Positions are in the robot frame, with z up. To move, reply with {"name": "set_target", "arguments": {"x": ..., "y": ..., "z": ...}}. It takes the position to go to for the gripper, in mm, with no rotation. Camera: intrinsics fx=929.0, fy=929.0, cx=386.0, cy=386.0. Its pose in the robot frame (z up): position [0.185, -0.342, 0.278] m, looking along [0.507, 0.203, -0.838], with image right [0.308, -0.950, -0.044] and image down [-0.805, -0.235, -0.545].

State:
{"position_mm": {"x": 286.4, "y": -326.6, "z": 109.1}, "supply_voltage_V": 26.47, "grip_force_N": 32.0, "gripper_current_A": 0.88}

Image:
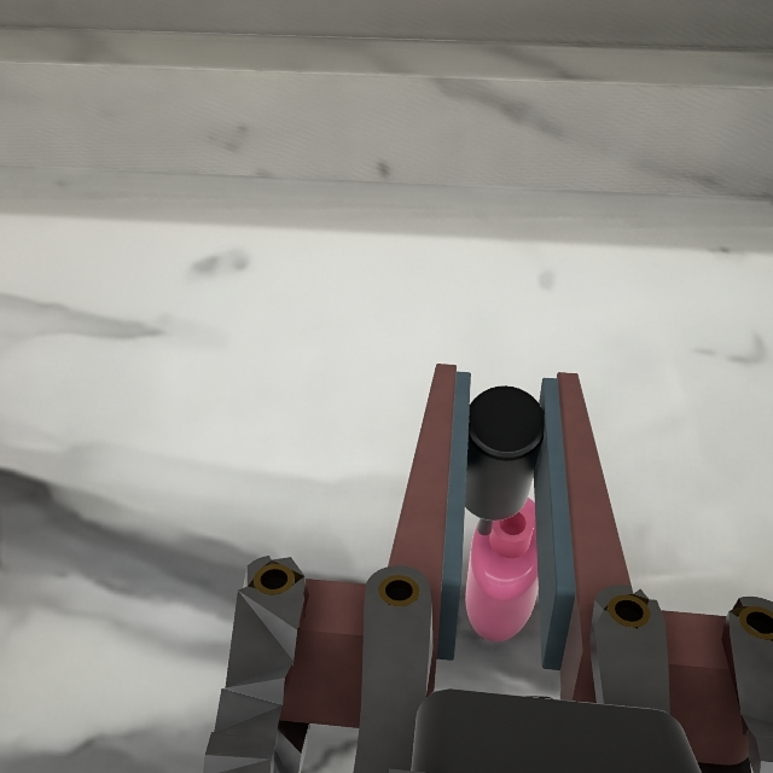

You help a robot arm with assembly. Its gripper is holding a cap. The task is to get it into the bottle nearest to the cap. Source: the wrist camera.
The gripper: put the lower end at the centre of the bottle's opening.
{"name": "set_target", "arguments": {"x": 290.6, "y": -333.2, "z": 108.1}}
